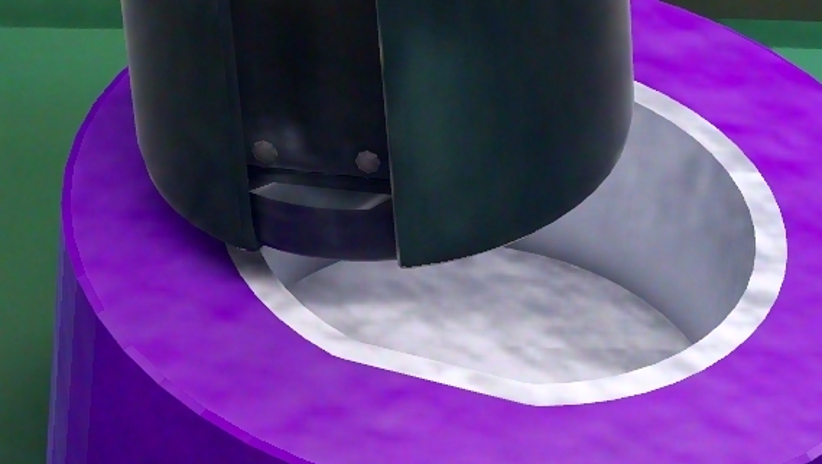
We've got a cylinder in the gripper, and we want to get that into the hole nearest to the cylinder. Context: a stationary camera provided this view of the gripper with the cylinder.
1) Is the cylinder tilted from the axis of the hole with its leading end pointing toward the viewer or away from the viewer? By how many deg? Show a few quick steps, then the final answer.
Leading end at [387, 130]
20 mm back along its center line: [378, 22]
If it were straight, that would be at [399, 26]
The difference has a component of 1.9 px away from the viewer
At about 3.83 px/mm, that's 1.9 / 3.83 = 0.5 mm
Its top leans asin(0.5 / 20) = 1° that way, so its leading end points toward the viewer
Final answer: toward, 1°

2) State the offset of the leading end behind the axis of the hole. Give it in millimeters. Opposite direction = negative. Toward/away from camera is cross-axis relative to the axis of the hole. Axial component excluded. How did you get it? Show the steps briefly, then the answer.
Leading end at [387, 130], hole at [503, 217]
Gap along the axis ≈ 10.2 mm
Pushed straight in, it lands at [381, 182]
Its miss has a component of 19.9 px away from the viewer
Scale that way ≈ 3.92 px/mm
Offset = 19.9 / 3.92 = 5.1 mm
Final answer: +5.1
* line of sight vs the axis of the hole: 52°
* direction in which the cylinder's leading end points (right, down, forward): [0.04, 0.79, 0.61]
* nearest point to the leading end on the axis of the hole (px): [510, 166]
